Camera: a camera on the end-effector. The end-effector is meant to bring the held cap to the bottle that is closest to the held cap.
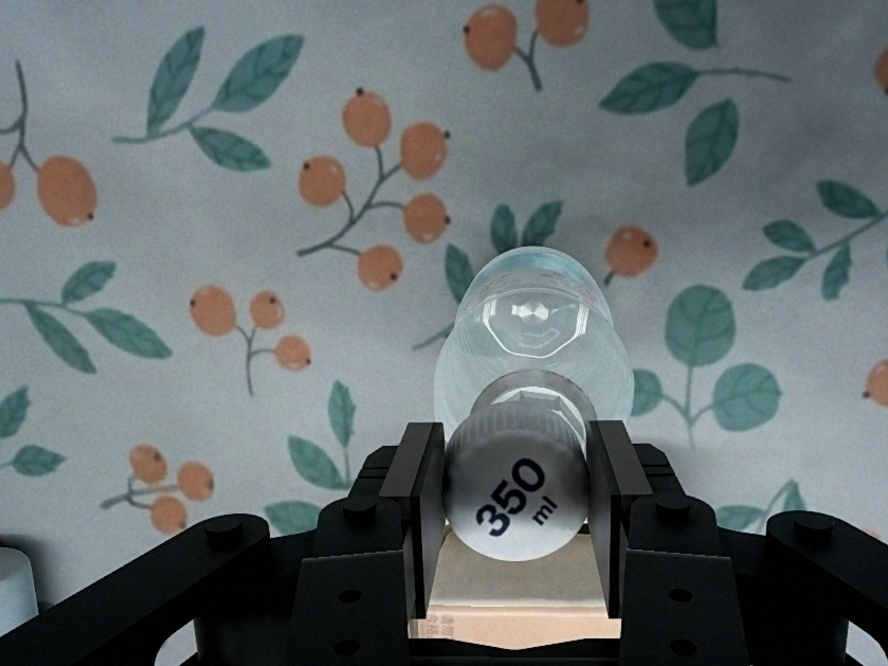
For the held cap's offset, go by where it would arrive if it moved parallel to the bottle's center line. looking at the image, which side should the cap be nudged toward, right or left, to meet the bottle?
right

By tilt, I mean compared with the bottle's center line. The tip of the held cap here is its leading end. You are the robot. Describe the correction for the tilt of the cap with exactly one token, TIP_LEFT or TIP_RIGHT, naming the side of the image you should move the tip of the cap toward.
TIP_RIGHT

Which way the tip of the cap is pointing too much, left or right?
It points too much to the left.

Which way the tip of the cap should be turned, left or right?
It should be turned to the right.

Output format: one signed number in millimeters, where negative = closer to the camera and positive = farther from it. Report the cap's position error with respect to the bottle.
-3

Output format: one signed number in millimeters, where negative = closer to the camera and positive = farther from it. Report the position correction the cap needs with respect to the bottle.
3

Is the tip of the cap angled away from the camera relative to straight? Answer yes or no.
no
